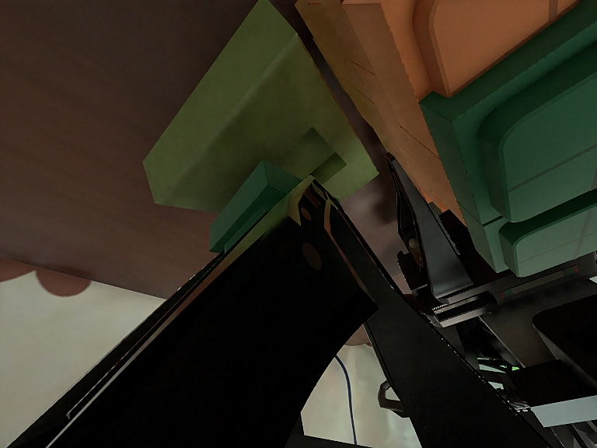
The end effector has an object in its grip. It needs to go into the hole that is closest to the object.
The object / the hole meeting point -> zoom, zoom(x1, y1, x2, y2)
zoom(60, 10, 430, 380)
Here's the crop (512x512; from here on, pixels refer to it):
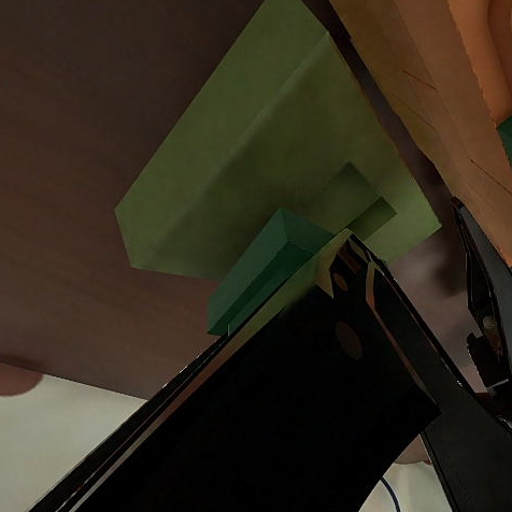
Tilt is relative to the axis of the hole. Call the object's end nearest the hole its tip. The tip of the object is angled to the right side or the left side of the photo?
It is angled to the right side.
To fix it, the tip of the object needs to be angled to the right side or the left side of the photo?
It needs to be angled to the left side.
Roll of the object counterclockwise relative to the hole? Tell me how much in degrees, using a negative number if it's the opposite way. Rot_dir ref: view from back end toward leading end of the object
+11
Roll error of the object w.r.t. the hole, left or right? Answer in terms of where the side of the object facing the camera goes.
left
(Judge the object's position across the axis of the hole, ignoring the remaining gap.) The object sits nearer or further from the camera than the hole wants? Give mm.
Nearer, 9 mm.
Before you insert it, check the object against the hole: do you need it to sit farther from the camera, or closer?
Farther
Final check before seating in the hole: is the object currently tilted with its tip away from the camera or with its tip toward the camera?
It is tilted with its tip 15° away from the camera.
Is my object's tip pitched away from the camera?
Yes.
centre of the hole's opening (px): (329, 234)
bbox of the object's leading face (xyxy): [206, 205, 386, 324]
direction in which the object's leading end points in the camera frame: [-0.22, -0.79, 0.57]
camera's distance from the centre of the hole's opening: 8.6 cm
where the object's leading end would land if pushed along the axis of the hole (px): (279, 243)
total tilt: 19 deg
